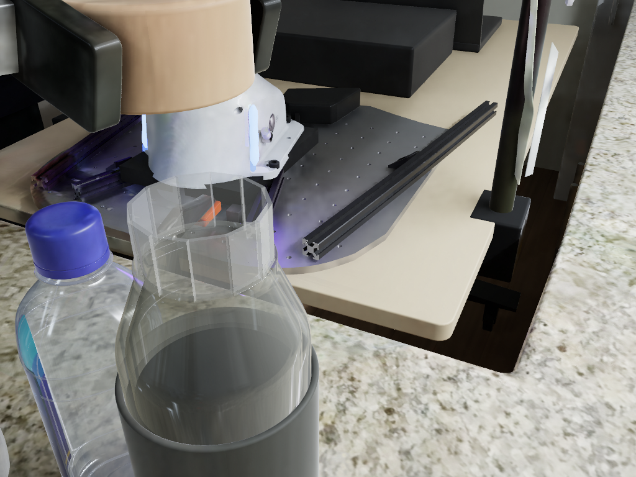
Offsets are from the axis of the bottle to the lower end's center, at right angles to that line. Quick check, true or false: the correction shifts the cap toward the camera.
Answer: True
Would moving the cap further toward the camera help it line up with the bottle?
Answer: Yes
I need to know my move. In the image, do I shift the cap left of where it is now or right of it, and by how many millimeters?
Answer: Right of it, 5.6 mm
